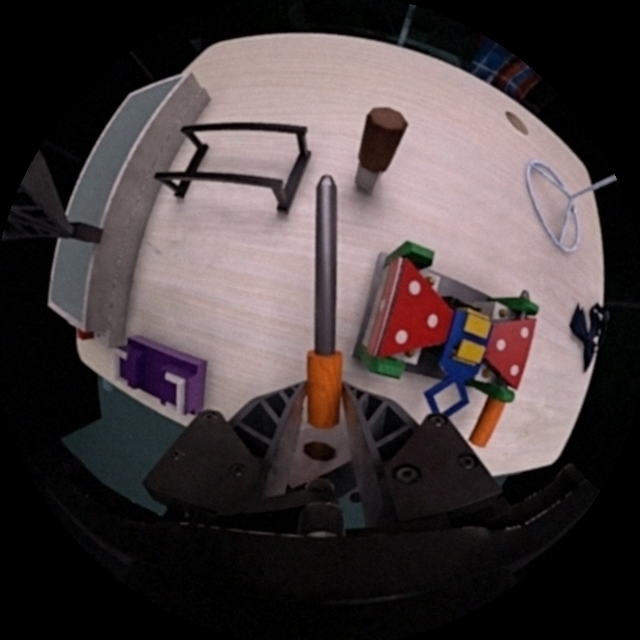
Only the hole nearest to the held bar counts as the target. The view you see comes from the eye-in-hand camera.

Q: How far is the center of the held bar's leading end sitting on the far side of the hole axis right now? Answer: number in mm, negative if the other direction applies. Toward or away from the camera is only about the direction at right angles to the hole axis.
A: 2.3

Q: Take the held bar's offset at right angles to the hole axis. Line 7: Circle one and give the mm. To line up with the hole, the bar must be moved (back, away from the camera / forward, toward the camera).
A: Forward, toward the camera, 2.3 mm

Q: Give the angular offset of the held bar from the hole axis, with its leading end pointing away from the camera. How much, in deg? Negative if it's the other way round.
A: 7

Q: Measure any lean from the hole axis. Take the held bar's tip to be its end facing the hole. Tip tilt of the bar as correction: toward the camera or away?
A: As correction, the tip should be tilted 7° toward the camera.

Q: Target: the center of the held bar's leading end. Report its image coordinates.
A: (323, 420)

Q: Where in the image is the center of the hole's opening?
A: (319, 450)

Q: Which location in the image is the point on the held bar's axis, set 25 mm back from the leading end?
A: (324, 379)

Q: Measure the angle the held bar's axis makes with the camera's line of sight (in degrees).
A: 55

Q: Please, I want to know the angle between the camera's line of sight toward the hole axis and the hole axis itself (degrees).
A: 54

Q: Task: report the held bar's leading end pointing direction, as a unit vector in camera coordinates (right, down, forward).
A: [-0.01, 0.99, 0.16]

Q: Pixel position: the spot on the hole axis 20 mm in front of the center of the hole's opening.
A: (327, 422)

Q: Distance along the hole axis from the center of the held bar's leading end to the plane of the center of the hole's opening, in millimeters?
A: 19.4 mm

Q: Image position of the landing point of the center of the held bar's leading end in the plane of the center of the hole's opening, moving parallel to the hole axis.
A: (316, 447)
